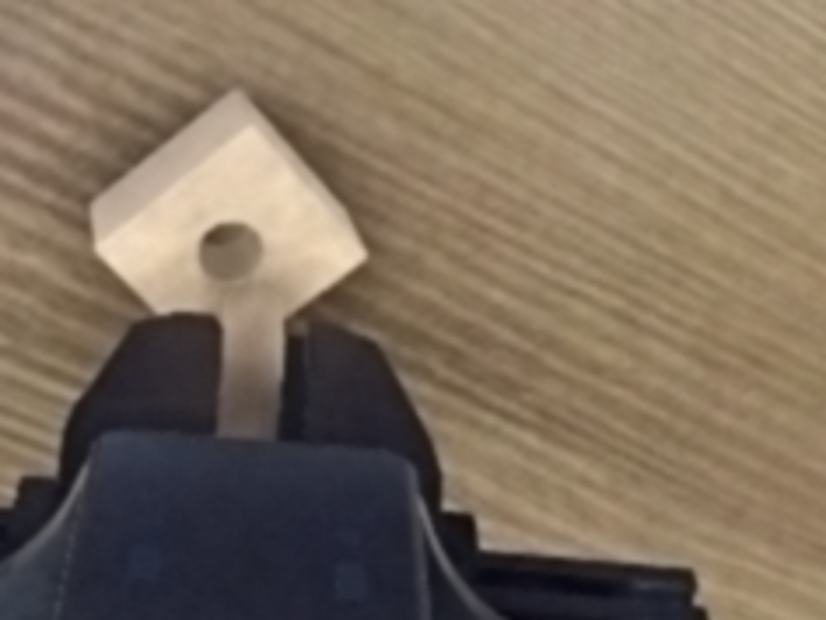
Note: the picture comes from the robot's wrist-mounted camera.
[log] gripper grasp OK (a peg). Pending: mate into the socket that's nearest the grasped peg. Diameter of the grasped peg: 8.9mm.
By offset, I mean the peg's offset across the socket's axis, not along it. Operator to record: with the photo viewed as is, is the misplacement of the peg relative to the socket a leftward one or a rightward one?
Rightward
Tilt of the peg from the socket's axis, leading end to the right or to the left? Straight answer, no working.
right
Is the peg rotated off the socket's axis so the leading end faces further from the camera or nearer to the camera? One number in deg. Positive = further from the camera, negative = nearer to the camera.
0
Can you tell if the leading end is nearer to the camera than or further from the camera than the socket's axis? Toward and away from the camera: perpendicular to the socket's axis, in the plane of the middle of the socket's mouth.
further
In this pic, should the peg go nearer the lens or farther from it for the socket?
Nearer
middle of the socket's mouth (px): x=230, y=253
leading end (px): x=254, y=303
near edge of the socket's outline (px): x=221, y=225
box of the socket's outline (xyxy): [198, 223, 263, 283]
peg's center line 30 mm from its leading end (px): x=247, y=416
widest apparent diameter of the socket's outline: 65 px
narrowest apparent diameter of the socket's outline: 58 px
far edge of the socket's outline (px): x=239, y=281
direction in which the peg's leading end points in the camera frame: [0.09, -0.52, 0.85]
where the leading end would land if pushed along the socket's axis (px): x=252, y=298
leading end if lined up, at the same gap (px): x=232, y=258
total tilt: 11°
